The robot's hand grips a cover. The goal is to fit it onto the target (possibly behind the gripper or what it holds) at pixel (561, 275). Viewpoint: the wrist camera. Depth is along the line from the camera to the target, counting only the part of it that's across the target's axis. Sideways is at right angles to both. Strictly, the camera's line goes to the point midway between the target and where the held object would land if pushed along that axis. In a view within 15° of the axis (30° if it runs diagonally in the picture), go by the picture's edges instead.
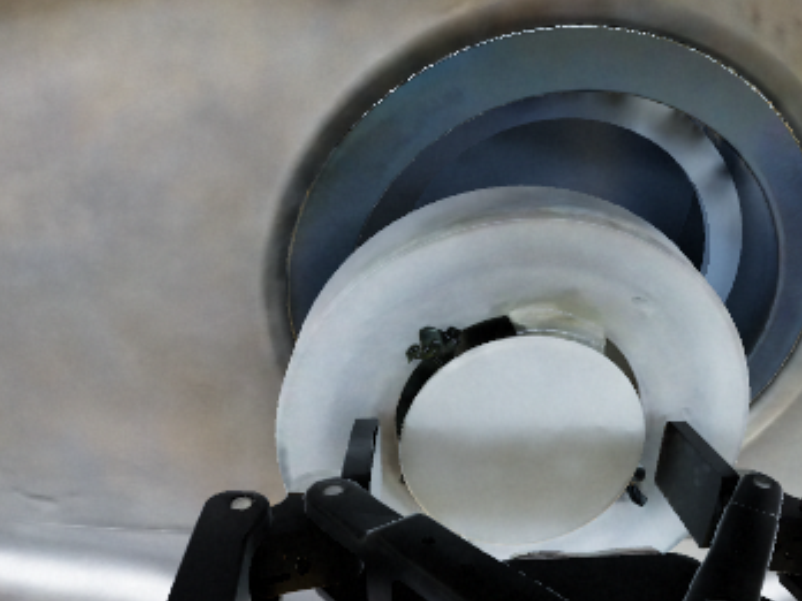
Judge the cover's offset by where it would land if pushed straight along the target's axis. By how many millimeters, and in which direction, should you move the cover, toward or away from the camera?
11.4 mm toward the camera
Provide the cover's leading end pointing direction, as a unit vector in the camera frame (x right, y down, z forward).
[0.03, -0.50, 0.86]
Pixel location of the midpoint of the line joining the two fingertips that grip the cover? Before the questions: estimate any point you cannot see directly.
x=518, y=431
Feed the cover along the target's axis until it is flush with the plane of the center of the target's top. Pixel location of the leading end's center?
x=500, y=318
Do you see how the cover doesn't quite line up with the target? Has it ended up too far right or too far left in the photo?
It's ended up too far left.
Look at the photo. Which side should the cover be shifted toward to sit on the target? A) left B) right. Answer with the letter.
B
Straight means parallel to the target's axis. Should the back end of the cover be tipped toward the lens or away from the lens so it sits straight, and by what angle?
Away from the lens, 14.7°
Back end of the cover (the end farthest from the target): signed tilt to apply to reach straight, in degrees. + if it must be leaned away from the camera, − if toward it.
14.7°
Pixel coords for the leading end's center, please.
x=520, y=418
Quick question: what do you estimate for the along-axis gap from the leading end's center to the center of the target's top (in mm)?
51.6 mm
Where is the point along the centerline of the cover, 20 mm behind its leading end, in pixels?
x=531, y=456
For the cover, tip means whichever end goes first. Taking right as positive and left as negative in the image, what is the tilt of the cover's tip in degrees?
-5.2°
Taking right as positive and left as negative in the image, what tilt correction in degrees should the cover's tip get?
5.2°
